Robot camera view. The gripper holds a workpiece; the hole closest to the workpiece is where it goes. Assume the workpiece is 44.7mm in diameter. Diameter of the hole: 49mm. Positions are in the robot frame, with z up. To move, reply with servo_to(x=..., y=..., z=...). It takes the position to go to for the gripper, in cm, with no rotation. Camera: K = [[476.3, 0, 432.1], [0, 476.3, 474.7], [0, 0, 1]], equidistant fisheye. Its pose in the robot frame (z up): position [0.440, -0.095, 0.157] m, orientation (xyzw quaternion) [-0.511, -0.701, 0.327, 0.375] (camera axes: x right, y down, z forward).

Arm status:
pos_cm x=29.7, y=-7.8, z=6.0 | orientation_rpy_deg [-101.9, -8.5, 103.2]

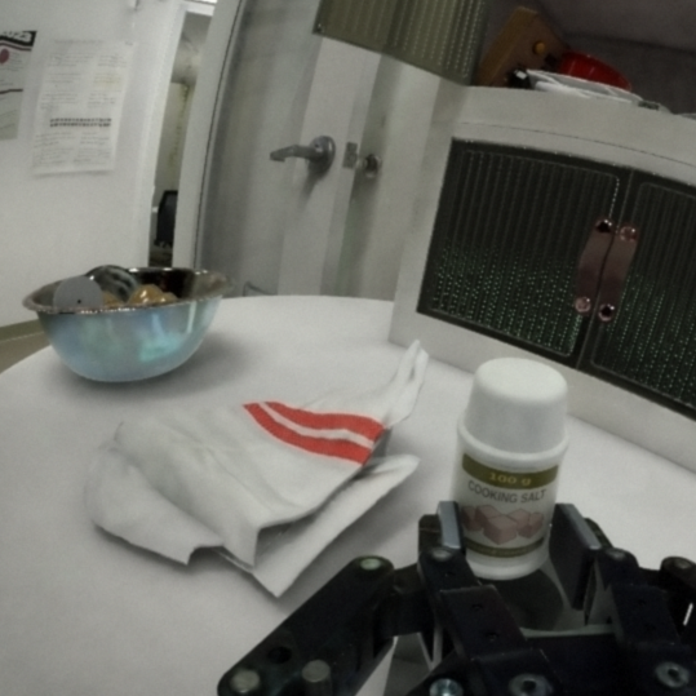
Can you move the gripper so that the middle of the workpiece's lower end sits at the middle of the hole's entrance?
servo_to(x=30.6, y=-6.7, z=4.2)
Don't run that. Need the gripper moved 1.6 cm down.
servo_to(x=29.7, y=-7.8, z=4.4)
